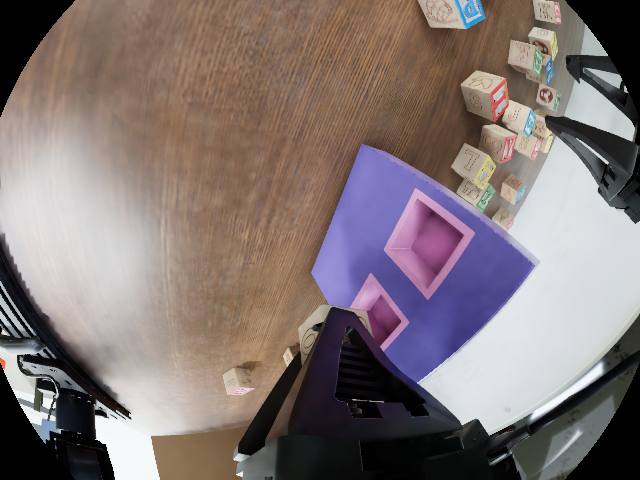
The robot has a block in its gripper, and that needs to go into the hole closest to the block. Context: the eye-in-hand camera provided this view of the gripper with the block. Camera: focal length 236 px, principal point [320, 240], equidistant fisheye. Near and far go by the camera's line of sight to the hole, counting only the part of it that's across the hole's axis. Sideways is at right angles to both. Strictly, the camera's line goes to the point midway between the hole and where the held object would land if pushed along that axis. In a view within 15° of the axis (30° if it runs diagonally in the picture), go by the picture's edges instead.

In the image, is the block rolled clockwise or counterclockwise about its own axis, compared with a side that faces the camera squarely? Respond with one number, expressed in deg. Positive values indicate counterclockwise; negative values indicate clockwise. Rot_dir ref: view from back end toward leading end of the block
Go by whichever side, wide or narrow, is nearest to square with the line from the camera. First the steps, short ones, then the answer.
Across its leading end, its midline runs from [353, 322] to [363, 369]
Square to the camera, that would run from [359, 319] to [356, 370]
So it's rolled about 25° counterclockwise
So: +25
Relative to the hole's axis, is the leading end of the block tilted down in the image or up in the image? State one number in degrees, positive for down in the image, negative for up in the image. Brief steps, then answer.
Leading end at [358, 345]
20 mm back along its center line: [327, 343]
If it were straight, that would be at [328, 353]
The difference has a component of 10.1 px up in the image
At about 1.85 px/mm, that's 10.1 / 1.85 = 5.5 mm
Its back end leans asin(5.5 / 20) = 16° that way, so its leading end points down in the image
So: +16
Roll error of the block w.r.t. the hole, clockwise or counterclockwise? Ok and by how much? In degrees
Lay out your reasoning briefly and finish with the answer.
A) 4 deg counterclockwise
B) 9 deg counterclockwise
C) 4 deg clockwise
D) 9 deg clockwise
Across its leading end, its midline runs from [353, 322] to [363, 369]
Matched to the hole, that would run from [350, 324] to [366, 367]
So it's rolled about 9° clockwise
So: D
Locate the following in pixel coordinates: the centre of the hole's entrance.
[373, 317]
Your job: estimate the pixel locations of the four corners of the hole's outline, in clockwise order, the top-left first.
[371, 281], [401, 321], [374, 352], [350, 314]
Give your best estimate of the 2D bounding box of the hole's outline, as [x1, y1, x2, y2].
[350, 281, 401, 352]
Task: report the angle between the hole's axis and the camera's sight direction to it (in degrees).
48 deg
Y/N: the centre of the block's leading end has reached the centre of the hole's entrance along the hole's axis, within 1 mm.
No
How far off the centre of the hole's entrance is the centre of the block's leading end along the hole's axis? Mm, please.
15.2 mm
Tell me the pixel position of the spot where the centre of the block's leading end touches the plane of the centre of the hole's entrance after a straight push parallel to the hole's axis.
[377, 338]
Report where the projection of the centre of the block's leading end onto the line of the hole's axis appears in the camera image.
[354, 322]
